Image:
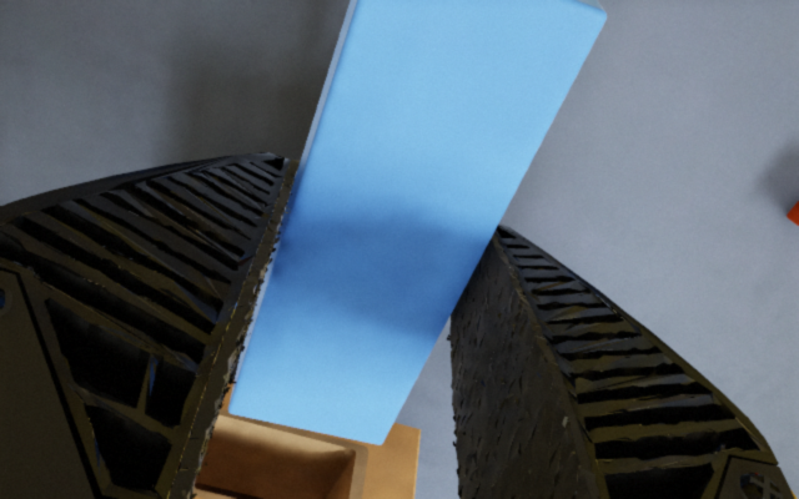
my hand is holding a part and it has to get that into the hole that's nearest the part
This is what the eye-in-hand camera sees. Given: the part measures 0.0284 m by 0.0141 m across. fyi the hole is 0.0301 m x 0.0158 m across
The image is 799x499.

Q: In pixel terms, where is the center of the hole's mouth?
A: (279, 468)
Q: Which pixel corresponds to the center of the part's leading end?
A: (309, 401)
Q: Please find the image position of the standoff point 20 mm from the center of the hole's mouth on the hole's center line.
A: (301, 423)
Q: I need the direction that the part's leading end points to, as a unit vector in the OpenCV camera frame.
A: [-0.33, 0.76, 0.56]
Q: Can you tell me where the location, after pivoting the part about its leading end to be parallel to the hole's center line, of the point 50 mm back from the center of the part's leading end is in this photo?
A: (395, 229)
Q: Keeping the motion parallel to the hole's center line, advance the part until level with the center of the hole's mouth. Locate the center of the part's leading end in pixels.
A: (287, 445)
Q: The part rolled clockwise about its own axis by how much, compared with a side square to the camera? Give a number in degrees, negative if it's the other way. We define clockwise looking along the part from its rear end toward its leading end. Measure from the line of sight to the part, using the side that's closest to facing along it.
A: -12
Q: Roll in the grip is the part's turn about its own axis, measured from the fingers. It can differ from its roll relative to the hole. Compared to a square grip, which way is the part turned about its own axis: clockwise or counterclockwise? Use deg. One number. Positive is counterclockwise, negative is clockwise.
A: +1
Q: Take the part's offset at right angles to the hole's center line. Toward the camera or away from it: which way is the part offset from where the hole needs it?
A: Away
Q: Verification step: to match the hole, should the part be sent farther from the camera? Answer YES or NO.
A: NO
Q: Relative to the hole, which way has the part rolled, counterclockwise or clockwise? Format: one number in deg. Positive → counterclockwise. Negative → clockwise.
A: +3
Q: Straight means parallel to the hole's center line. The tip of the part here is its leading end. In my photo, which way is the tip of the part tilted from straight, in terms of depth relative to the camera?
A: Toward the camera
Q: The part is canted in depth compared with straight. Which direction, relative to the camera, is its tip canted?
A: Toward the camera
